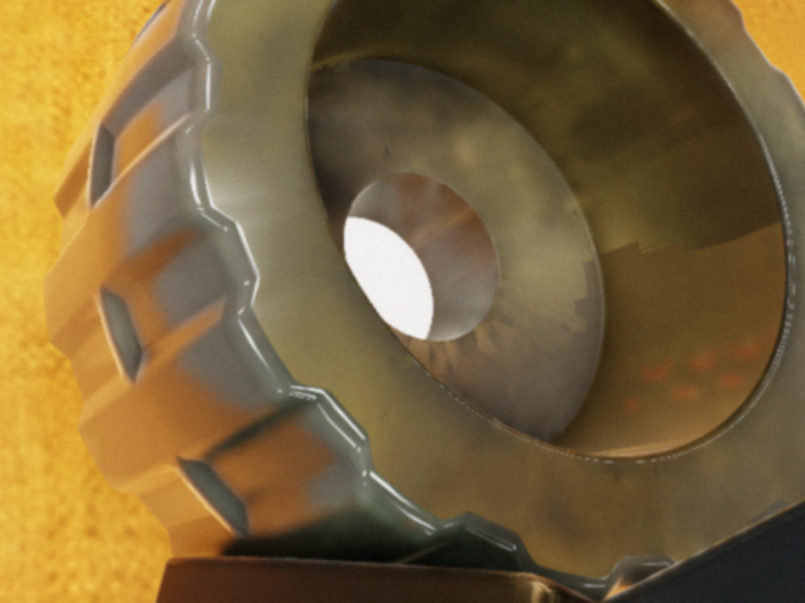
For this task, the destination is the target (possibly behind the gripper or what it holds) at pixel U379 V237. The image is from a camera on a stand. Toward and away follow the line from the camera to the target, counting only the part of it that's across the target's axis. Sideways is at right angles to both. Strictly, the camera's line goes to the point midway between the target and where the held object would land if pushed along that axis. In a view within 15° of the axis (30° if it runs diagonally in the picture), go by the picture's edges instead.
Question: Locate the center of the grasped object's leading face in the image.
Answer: [359, 294]
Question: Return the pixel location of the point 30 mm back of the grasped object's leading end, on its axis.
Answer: [553, 173]
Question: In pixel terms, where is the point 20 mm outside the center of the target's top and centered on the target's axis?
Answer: [484, 156]
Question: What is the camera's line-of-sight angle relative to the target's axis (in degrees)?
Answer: 35°
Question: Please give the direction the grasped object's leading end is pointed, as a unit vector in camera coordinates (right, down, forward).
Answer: [-0.38, 0.38, 0.84]
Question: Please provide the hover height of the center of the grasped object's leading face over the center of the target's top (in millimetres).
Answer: 3.3 mm
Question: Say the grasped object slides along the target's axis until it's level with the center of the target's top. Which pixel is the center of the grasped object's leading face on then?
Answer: [344, 304]
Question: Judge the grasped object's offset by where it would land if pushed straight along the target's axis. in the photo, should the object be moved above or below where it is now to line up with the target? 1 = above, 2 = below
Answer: 1
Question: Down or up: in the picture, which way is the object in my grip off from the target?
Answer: down
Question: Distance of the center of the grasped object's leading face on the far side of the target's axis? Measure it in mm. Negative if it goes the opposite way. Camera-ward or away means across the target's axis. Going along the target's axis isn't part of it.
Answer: -8.2
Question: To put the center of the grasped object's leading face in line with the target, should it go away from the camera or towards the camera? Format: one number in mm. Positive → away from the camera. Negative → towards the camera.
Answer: 8.2
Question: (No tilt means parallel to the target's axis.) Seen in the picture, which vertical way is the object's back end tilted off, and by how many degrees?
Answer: Down, 2°
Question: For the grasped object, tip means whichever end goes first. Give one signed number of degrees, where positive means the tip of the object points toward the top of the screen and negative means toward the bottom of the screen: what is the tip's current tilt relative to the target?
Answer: 2
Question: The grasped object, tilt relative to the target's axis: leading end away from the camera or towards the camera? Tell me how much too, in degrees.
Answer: towards, 1°
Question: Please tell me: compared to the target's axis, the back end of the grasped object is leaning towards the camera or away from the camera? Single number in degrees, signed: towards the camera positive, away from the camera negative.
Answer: -1
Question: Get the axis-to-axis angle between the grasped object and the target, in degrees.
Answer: 2°
